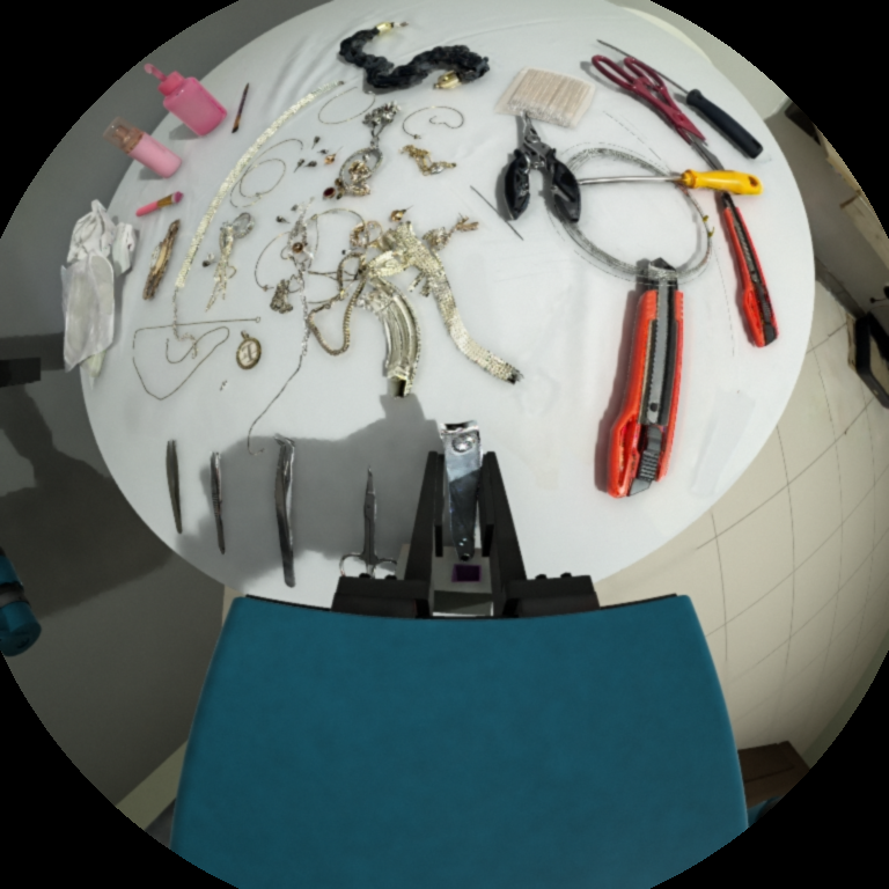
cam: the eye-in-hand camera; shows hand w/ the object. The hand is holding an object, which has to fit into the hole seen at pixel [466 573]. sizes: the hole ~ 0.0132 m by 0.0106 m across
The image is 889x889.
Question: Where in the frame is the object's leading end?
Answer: (464, 558)
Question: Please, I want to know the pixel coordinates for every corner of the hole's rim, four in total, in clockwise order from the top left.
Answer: (455, 565), (480, 566), (479, 582), (453, 580)
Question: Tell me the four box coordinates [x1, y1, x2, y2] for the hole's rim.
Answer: [453, 565, 480, 582]
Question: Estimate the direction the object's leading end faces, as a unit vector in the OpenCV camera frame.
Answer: [0.04, 0.91, 0.40]
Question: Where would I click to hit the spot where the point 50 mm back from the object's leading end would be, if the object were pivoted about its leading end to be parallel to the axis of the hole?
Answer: (462, 485)
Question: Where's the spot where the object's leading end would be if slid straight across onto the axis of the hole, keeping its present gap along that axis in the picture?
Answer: (466, 572)
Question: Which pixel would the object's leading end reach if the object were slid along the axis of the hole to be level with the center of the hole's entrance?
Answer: (464, 559)
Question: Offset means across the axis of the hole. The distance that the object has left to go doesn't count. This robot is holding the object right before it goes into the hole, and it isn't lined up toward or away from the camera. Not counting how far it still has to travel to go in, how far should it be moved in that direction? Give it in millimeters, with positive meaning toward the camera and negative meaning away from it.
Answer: +9.6 mm
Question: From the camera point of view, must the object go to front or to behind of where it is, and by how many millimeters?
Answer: To front, 9.6 mm
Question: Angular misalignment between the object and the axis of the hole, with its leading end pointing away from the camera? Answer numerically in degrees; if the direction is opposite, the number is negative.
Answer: -7
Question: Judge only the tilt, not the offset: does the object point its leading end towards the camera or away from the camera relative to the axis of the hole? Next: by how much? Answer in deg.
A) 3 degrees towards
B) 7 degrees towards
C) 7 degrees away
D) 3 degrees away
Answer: B
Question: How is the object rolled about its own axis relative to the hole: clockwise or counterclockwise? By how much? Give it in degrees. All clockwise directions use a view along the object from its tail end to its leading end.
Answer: Counterclockwise, 6 degrees
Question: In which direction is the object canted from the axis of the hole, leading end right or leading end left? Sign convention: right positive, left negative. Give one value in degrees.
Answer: 0
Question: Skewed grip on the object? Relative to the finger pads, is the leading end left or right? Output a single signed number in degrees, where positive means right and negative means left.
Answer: 2
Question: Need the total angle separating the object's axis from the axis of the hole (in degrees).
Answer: 7 degrees
